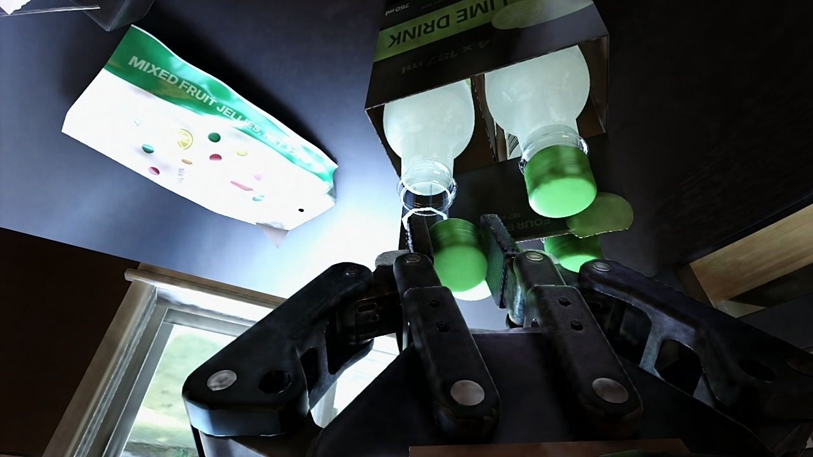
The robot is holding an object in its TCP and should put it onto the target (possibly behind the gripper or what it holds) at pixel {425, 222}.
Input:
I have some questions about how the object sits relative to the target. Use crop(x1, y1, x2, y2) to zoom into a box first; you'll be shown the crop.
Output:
crop(360, 130, 550, 320)
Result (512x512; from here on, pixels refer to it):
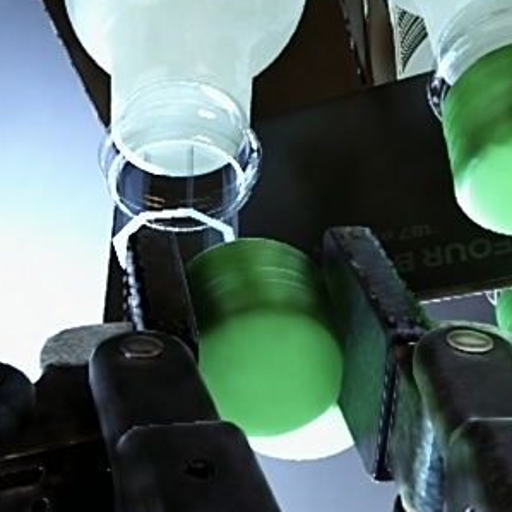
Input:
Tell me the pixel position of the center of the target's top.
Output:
(176, 249)
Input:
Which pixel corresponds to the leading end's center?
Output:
(245, 306)
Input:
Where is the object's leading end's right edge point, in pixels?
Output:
(328, 301)
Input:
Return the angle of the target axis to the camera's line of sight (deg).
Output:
51 degrees
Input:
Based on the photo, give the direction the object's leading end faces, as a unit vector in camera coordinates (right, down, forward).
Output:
[-0.05, -0.52, 0.85]
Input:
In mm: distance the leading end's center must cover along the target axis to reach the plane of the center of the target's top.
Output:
12.0 mm
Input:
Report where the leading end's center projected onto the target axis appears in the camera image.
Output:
(175, 309)
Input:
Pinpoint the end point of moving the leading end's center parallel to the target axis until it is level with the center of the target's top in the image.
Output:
(244, 245)
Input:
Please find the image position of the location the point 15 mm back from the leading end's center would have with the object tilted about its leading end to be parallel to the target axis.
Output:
(247, 389)
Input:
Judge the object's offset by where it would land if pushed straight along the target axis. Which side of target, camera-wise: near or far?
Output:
Near.
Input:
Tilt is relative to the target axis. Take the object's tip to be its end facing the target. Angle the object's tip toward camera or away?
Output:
toward
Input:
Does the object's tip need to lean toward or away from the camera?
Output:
It needs to lean toward the camera.
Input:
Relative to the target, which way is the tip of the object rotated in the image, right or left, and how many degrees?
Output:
Left, 6 degrees
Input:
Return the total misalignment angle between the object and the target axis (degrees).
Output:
21 degrees
